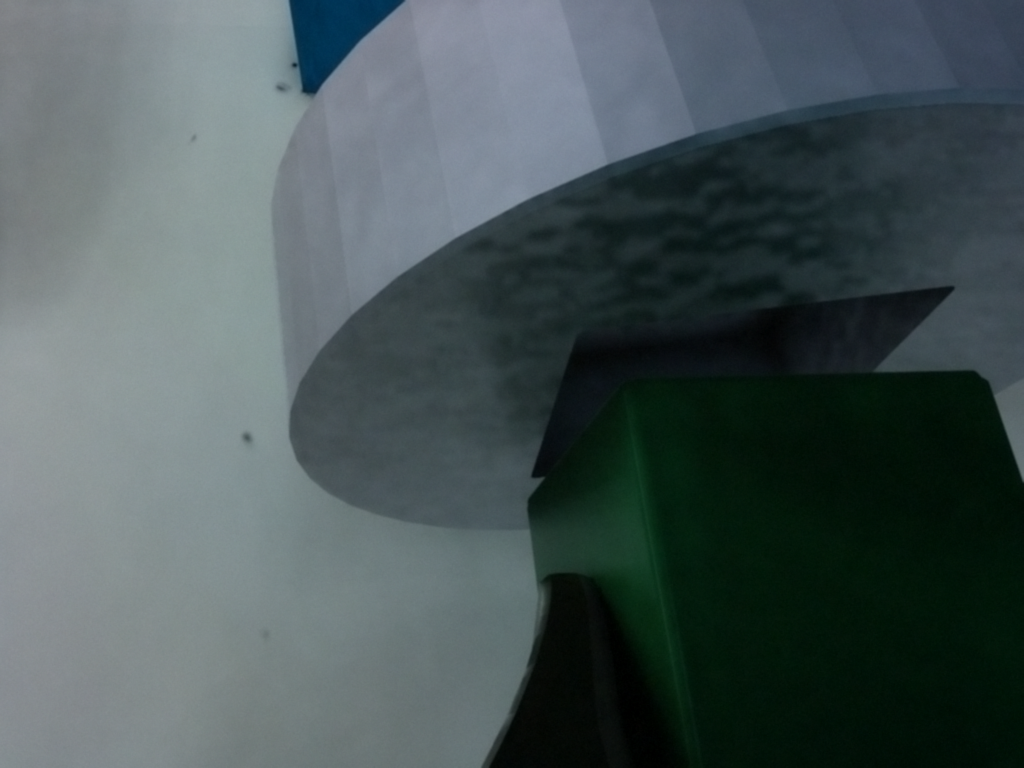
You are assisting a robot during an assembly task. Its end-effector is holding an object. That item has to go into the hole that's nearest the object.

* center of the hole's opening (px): (714, 395)
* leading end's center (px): (727, 440)
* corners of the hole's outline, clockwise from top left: (577, 331), (959, 284), (806, 438), (529, 479)
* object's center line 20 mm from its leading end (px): (757, 578)
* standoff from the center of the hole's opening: 9 mm
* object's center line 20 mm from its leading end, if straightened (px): (769, 575)
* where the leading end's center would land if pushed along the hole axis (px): (709, 384)
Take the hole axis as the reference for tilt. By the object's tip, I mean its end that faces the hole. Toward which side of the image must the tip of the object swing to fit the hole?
Left
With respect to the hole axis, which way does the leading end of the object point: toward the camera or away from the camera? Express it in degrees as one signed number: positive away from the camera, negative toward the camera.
-1
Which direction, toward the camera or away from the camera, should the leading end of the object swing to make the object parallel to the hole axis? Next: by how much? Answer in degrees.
1 deg away
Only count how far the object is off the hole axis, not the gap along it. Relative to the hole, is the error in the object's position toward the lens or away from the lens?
Toward the lens
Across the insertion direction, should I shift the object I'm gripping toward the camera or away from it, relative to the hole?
I should shift it away from the camera.
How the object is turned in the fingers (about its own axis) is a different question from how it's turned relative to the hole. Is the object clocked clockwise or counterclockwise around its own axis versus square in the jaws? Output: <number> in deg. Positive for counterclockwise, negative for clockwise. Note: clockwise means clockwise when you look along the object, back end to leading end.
-9
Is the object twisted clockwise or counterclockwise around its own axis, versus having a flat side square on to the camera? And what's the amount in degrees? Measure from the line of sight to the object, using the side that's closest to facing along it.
28 deg clockwise
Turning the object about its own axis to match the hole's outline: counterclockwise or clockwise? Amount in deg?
6 deg counterclockwise
